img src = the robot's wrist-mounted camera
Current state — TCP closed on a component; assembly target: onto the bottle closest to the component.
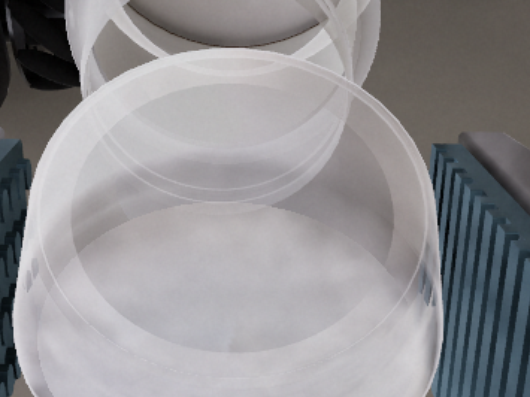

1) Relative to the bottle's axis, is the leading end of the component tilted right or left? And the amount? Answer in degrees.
0°

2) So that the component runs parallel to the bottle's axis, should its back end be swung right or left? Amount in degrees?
0°

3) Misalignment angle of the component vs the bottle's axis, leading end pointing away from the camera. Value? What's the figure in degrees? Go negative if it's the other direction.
1

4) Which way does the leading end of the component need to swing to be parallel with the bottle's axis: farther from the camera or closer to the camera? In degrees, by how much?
1° closer

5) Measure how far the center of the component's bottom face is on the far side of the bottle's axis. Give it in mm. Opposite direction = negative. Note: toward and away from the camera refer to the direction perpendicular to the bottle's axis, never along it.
0.6

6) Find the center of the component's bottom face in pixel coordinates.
(231, 233)

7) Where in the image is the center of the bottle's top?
(216, 92)

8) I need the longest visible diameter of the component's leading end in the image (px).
404

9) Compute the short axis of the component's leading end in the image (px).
336

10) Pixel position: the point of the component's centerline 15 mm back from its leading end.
(227, 325)

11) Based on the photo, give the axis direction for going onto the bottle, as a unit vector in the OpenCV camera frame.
[0.04, -0.74, 0.68]

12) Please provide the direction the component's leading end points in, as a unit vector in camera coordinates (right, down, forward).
[0.04, -0.72, 0.69]

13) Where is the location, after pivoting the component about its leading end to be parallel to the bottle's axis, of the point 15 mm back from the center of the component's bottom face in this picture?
(226, 328)

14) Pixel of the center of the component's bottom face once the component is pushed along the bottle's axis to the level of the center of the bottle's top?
(238, 98)
